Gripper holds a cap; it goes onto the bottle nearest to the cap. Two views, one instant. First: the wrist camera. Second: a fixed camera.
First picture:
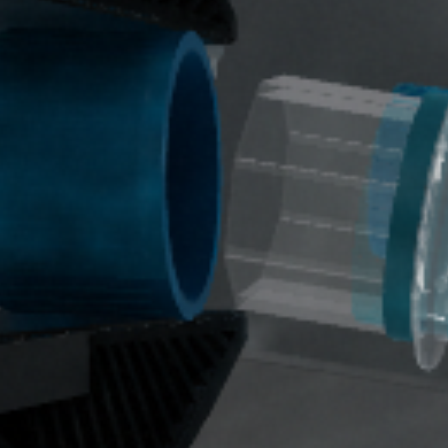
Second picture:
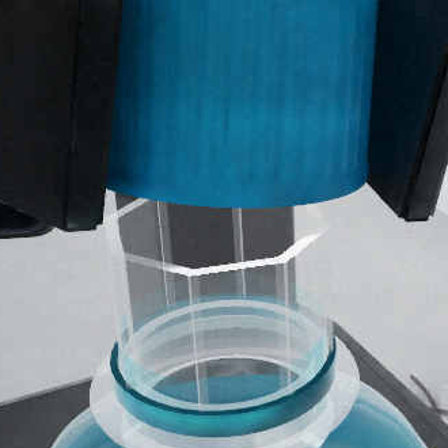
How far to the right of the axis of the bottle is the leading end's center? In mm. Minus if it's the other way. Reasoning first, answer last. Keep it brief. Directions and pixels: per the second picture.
Leading end at (220, 165), bottle at (216, 222)
Gap along the axis ≈ 7.9 mm
Pushed straight on, it lands at (224, 232)
Its miss has a component of 7.8 px to the right
Scale that way ≈ 9.06 px/mm
Offset = 7.8 / 9.06 = 0.9 mm
Answer: 0.9
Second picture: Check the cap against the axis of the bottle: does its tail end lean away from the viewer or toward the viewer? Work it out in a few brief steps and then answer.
Leading end at (220, 165)
10 mm back along its center line: (224, 71)
If it were straight, that would be at (214, 73)
The difference has a component of 3.2 px away from the viewer
At about 2.66 px/mm, that's 3.2 / 2.66 = 1.2 mm
Its tail end leans asin(1.2 / 10) = 7° that way, so its leading end points toward the viewer
Answer: Away
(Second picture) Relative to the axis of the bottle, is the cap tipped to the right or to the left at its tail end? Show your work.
Leading end at (220, 165)
10 mm back along its center line: (224, 71)
If it were straight, that would be at (214, 73)
The difference has a component of 10.1 px to the right
At about 9.82 px/mm, that's 10.1 / 9.82 = 1.0 mm
Its tail end leans asin(1.0 / 10) = 6° that way, so its leading end points to the left
Answer: Right
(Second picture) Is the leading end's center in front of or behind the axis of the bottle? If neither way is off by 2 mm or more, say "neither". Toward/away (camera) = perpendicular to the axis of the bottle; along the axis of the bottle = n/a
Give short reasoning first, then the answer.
The second picture: leading end at (220, 165), bottle at (216, 222)
The first picture: leading end at (195, 177), bottle at (259, 190)
Let g be the gap along the axis, d the offset away from the second picture's camera, and s the offset to the right in the second picture
s ≈ 0.9 mm
In the second picture it looks 5.9 mm out along the axis: 0.91 g + 0.41 d = 5.9
In the first picture it looks -0.3 mm across the axis (down is positive): 0.36 d + 0.93 s = -0.3
Solving: g = 7.9 mm, d = -3.2 mm
Answer: In front
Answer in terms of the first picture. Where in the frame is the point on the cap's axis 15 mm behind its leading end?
(54, 173)
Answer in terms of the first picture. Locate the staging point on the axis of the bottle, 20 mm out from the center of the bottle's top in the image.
(74, 160)
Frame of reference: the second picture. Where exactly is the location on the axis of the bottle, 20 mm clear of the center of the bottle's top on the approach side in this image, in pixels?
(204, 46)
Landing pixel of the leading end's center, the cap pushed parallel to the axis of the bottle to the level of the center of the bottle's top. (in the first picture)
(266, 189)
